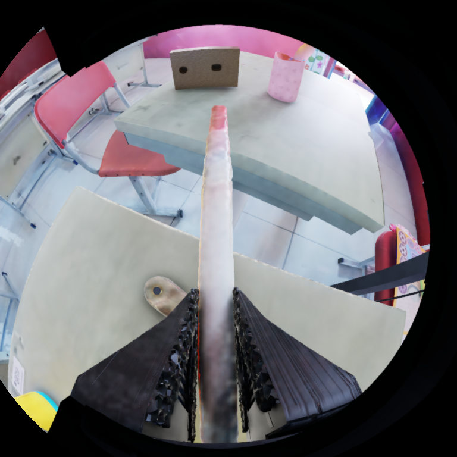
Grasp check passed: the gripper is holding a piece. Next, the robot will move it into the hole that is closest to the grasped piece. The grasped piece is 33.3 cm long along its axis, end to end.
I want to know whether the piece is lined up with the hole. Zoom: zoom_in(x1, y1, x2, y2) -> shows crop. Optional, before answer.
zoom_in(170, 50, 290, 170)
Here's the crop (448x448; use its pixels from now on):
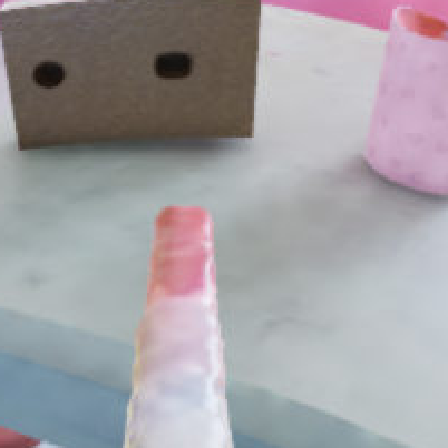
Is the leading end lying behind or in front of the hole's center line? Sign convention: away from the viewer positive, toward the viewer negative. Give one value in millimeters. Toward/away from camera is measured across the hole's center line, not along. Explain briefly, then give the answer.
Leading end at (183, 225), hole at (173, 65)
Gap along the axis ≈ 184.2 mm
Pushed straight in, it lands at (172, 65)
Its miss has a component of 0.1 px away from the viewer
Scale that way ≈ 1.6 px/mm
Offset = 0.1 / 1.6 = 0.1 mm
=> 0.1
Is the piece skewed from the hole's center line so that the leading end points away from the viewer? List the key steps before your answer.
If it were straight, the piece would be seen about 31° from end-on
It's seen about 24° from end-on
Its tail end leans 31 - 24 = 7° toward the viewer, so its leading end points away from the viewer
=> Yes
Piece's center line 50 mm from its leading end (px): (180, 296)
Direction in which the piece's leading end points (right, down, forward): [-0.02, -0.87, 0.50]
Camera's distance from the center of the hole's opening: 41.8 cm
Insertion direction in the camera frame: [-0.07, -0.92, 0.40]
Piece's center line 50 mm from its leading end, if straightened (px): (189, 312)
